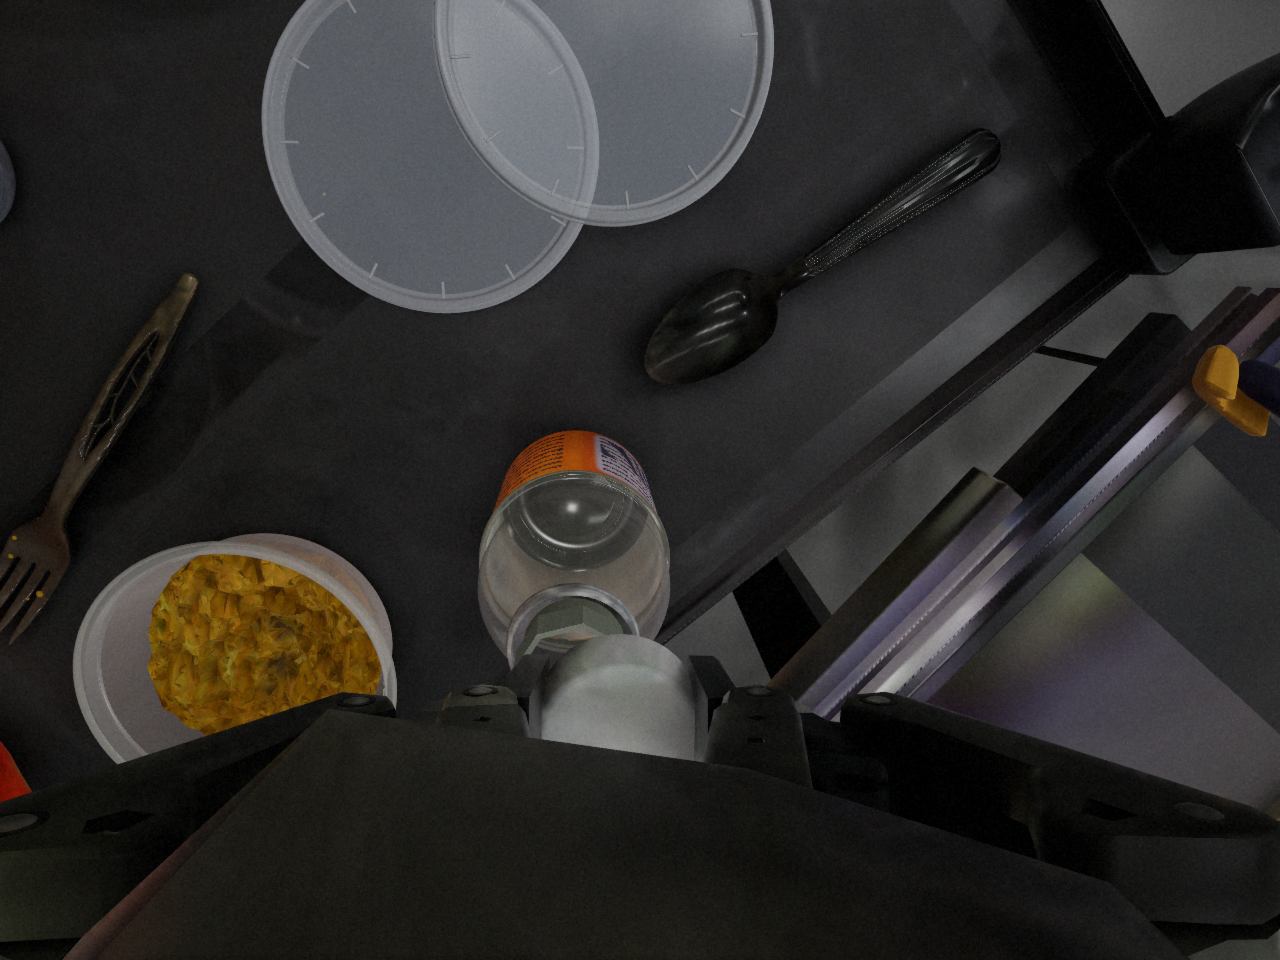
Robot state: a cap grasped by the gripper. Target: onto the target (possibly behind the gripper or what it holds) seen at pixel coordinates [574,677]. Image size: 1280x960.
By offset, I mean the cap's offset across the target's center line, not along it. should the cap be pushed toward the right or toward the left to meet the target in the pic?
toward the left

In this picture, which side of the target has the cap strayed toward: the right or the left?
It has strayed toward the right.

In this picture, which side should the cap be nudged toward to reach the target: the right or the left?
It should be nudged toward the left.

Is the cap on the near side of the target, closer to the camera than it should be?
Yes
